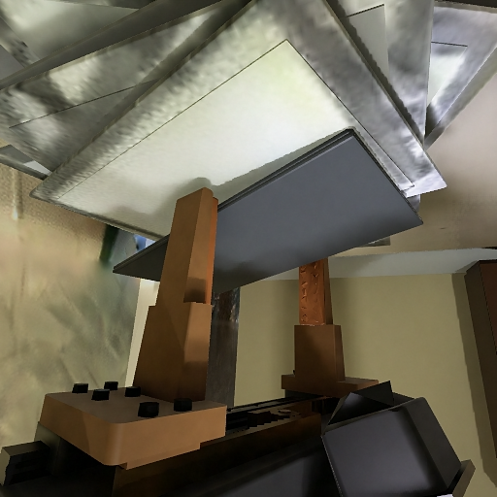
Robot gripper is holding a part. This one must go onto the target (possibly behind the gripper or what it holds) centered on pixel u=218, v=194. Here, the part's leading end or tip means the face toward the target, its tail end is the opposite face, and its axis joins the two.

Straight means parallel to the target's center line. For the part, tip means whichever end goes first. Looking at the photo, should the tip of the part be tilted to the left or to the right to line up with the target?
To the right.
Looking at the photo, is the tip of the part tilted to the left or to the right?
To the left.
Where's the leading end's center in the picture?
[256, 244]
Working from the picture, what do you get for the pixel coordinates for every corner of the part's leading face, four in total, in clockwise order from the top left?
[112, 266], [350, 125], [421, 217], [219, 289]
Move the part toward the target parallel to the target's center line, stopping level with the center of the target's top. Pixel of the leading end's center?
[256, 223]
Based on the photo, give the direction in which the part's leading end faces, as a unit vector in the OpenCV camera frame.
[-0.09, -0.91, 0.40]
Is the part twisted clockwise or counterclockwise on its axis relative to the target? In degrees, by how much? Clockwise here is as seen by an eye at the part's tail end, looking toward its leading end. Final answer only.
0°
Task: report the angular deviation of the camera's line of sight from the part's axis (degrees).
66°
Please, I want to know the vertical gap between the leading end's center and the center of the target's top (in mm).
10 mm
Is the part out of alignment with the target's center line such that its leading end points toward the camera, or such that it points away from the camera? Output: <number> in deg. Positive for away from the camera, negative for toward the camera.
+7
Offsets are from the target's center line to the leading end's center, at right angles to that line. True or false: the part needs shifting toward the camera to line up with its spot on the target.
True
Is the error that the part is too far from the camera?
Yes
